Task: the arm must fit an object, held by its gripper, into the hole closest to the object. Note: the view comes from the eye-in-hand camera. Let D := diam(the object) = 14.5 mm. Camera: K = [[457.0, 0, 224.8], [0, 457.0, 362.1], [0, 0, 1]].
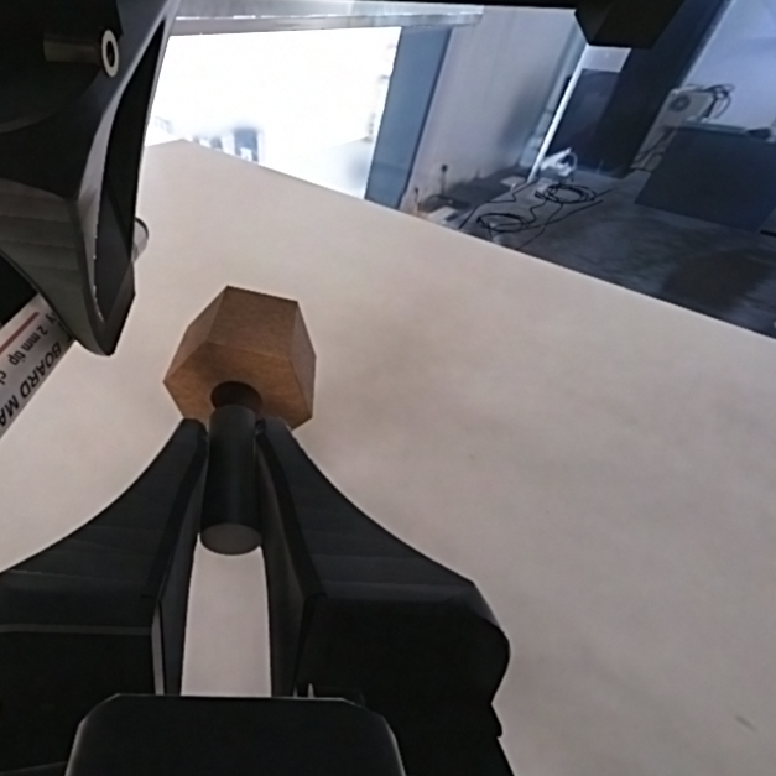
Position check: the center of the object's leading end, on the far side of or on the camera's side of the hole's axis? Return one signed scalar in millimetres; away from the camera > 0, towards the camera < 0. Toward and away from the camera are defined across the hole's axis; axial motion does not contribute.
-5.7

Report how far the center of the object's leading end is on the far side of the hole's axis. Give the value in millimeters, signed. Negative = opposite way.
-5.7

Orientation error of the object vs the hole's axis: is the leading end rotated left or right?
Left

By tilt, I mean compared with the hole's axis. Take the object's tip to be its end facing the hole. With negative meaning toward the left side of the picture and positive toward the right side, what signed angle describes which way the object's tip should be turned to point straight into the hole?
+9°

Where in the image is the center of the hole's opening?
[236, 401]

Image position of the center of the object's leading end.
[233, 422]

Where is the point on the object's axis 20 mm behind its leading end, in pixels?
[231, 482]

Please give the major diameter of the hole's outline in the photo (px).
53 px

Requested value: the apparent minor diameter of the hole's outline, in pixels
38 px

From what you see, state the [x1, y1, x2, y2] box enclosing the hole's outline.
[210, 381, 262, 419]

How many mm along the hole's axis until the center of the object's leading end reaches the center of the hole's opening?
14.3 mm
